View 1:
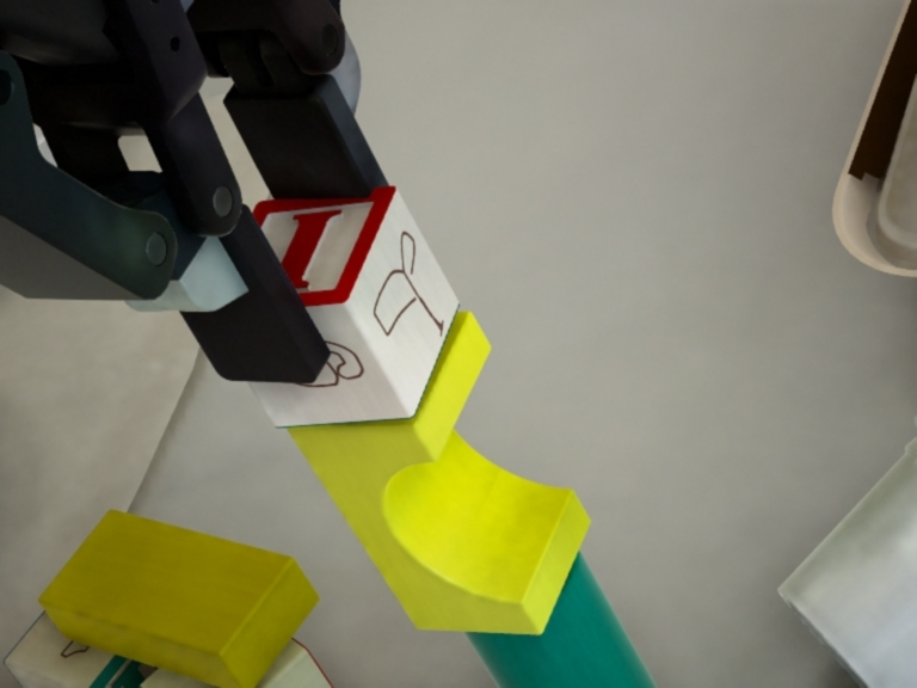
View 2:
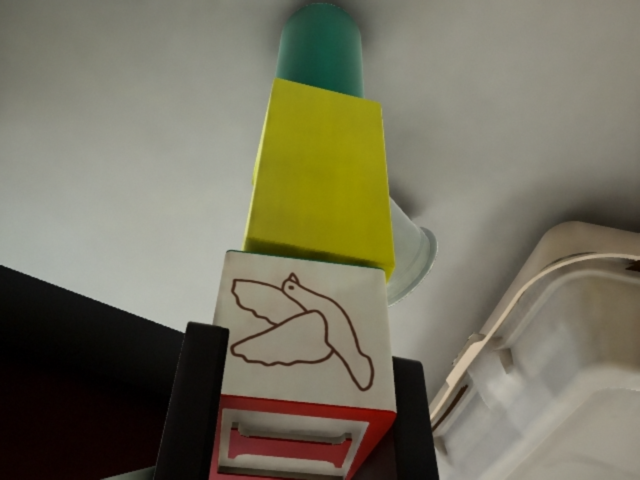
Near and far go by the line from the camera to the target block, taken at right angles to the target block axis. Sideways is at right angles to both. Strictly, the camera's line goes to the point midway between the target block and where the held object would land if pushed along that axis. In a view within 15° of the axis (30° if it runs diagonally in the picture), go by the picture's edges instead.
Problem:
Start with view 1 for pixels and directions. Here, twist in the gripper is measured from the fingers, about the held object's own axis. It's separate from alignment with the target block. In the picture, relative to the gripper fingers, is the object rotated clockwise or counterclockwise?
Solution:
It's rotated counterclockwise.
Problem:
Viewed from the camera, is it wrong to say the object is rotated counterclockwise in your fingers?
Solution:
No
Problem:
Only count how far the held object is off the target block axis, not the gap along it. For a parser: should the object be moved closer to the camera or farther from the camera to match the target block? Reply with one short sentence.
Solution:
It should be moved farther from the camera.
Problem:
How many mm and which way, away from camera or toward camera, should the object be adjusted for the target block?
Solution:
1.2 mm away from the camera.
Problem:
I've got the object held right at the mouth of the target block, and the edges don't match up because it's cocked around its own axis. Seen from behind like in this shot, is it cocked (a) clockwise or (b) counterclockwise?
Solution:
b
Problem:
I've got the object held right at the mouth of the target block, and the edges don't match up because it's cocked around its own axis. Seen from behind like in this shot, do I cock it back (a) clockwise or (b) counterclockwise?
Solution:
a
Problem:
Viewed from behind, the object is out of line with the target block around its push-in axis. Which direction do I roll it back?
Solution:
Clockwise
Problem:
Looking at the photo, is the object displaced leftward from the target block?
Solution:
Yes
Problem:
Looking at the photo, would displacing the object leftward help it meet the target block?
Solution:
No
